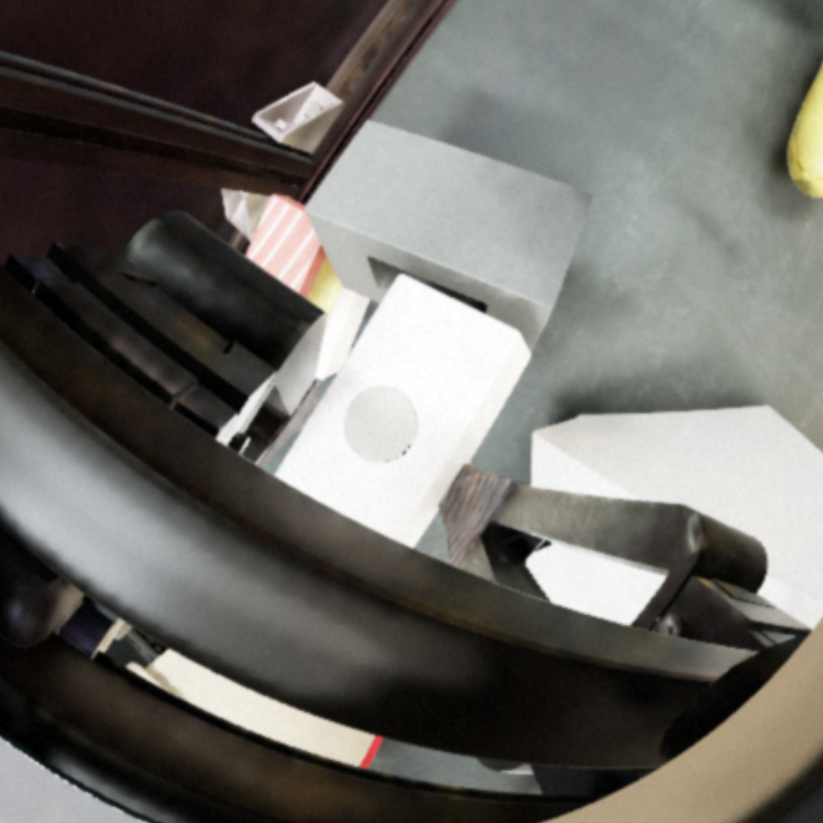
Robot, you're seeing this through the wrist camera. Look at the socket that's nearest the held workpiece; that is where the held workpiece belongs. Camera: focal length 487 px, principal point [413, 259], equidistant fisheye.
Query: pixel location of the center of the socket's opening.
[427, 295]
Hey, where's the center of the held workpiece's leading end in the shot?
[467, 313]
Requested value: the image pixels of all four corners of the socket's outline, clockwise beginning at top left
[366, 254], [487, 304], [483, 332], [377, 288]
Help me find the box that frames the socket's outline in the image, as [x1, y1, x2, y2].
[366, 254, 487, 332]
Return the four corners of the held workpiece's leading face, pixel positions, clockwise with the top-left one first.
[398, 270], [522, 330], [533, 353], [425, 299]
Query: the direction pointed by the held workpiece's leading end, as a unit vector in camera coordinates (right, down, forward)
[0.52, -0.83, 0.20]
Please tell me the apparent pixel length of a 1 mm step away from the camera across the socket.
1.1
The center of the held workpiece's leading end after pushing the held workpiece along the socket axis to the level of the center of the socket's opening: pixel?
[476, 294]
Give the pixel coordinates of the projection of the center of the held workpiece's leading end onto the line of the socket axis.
[418, 311]
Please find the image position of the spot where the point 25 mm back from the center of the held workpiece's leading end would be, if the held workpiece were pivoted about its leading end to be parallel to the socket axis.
[426, 398]
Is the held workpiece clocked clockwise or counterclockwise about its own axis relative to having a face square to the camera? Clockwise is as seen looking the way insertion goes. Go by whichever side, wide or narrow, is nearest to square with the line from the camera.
Counterclockwise
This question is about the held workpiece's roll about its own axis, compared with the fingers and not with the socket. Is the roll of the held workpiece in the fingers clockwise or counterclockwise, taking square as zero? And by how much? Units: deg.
34° counterclockwise
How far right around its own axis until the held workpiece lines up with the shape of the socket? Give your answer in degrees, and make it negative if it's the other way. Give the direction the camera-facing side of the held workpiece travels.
13
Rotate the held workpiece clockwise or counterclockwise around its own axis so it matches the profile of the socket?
Clockwise
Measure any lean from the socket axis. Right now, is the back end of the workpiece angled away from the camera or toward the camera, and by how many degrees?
Away from the camera, 11 degrees
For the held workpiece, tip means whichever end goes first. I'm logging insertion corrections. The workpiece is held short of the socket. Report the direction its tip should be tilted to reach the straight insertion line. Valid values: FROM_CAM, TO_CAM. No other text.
FROM_CAM
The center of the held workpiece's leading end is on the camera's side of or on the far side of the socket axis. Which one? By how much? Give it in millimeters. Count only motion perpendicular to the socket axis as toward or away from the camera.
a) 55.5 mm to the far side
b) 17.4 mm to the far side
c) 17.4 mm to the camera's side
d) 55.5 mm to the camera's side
c
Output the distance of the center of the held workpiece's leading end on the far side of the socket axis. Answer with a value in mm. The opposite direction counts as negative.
-17.4
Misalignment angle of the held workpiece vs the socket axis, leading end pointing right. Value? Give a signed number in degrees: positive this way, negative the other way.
4
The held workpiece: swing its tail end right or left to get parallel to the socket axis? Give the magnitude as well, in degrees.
4° right
